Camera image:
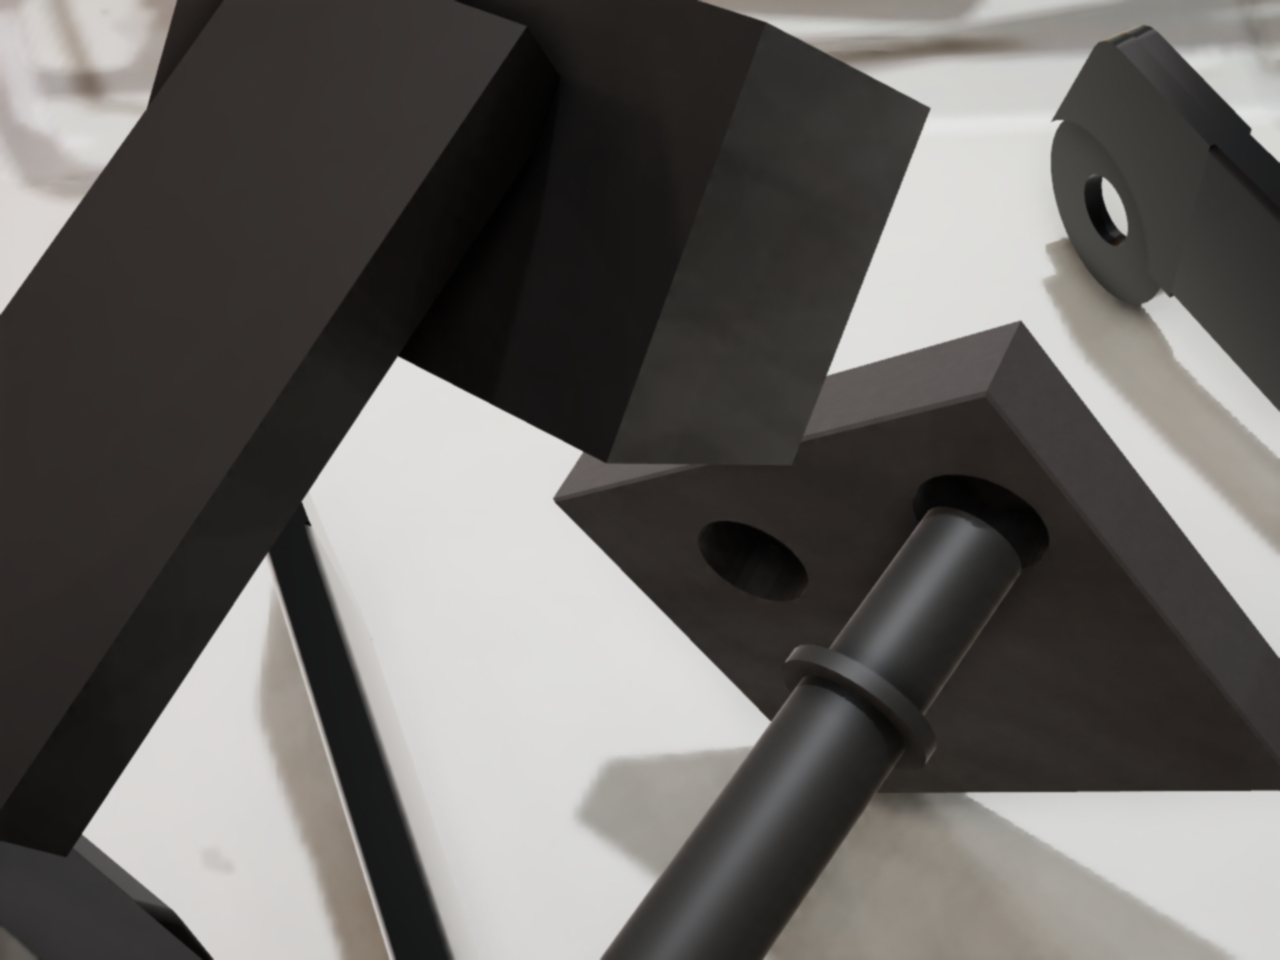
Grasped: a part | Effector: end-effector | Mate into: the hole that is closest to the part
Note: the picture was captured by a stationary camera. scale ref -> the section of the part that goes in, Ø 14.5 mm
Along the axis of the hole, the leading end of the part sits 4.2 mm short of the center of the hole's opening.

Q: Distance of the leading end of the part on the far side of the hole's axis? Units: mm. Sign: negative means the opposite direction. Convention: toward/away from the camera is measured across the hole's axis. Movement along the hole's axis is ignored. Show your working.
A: Leading end at (972, 543), hole at (979, 523)
Gap along the axis ≈ 4.2 mm
Pushed straight in, it lands at (983, 520)
Its miss has a component of 3.9 px nearer to the camera
Scale that way ≈ 4.33 px/mm
Offset = 3.9 / 4.33 = 0.9 mm
=> -0.9
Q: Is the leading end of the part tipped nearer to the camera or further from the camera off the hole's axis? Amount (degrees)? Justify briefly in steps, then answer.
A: If it were straight, the part would be seen about 55° from end-on
It's seen about 64° from end-on
Its tail end leans 64 - 55 = 9° further from the camera, so its leading end points nearer to the camera
=> Nearer, 9 degrees
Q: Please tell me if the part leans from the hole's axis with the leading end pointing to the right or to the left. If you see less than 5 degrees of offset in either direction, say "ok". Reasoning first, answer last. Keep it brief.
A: Leading end at (972, 543)
50 mm back along its center line: (761, 846)
If it were straight, that would be at (825, 863)
The difference has a component of 67.1 px to the left
At about 8.52 px/mm, that's 67.1 / 8.52 = 7.9 mm
Its tail end leans asin(7.9 / 50) = 9° that way, so its leading end points to the right
=> Right
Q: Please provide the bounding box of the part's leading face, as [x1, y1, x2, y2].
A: [924, 506, 1021, 580]
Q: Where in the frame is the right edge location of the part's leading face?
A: (1020, 573)
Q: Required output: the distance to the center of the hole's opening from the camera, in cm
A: 22.0 cm
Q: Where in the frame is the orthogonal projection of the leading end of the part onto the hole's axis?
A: (969, 546)
